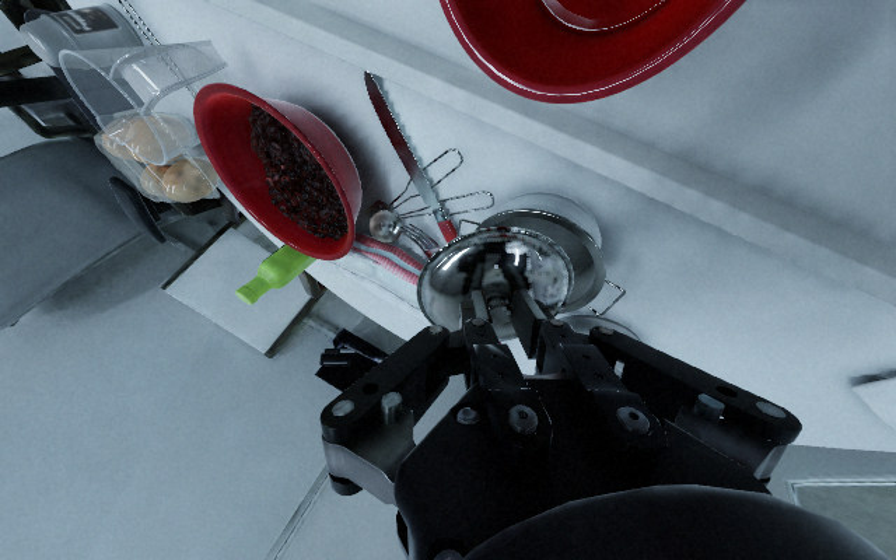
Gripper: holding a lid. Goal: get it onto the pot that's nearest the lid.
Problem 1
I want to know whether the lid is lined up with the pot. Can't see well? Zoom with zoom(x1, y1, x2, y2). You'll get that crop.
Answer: zoom(360, 50, 740, 430)
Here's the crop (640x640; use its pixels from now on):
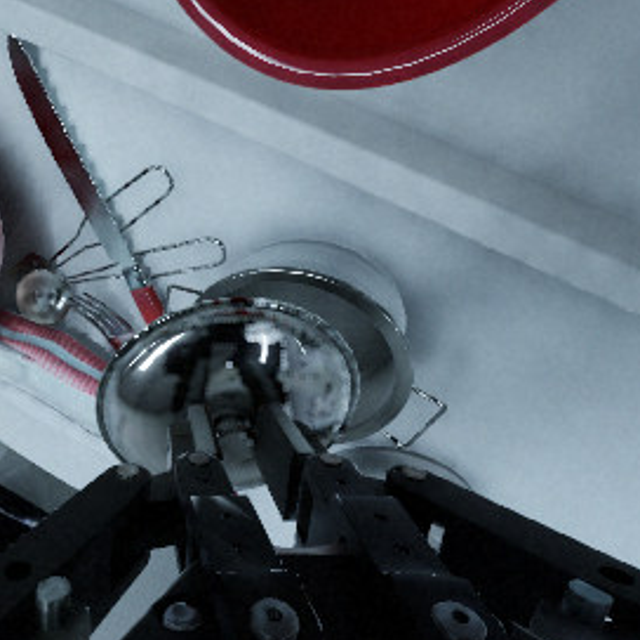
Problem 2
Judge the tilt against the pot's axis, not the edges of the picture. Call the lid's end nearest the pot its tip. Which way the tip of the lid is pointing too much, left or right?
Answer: It points too much to the left.
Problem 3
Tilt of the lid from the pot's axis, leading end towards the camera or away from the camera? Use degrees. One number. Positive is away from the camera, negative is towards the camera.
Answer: 11.2
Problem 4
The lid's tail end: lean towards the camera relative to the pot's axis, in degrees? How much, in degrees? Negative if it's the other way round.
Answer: 11.2
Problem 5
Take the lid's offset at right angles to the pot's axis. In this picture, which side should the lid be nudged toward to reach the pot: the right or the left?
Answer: It should be nudged toward the right.
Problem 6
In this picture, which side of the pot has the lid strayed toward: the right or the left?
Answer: It has strayed toward the left.
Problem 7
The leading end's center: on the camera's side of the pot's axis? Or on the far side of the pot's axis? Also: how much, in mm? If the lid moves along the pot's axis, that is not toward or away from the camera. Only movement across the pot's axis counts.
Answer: camera's side, 14 mm
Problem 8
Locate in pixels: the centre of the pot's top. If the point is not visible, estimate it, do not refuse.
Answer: (285, 369)
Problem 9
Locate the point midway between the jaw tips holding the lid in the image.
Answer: (230, 432)
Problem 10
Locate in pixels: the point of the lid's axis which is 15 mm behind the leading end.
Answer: (230, 438)
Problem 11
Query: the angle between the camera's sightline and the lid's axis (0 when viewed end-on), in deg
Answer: 44.1°
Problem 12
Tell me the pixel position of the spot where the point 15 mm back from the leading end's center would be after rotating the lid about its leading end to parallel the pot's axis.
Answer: (210, 438)
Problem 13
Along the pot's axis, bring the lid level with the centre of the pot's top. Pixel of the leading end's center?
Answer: (261, 333)
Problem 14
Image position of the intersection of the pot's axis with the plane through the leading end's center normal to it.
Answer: (254, 447)
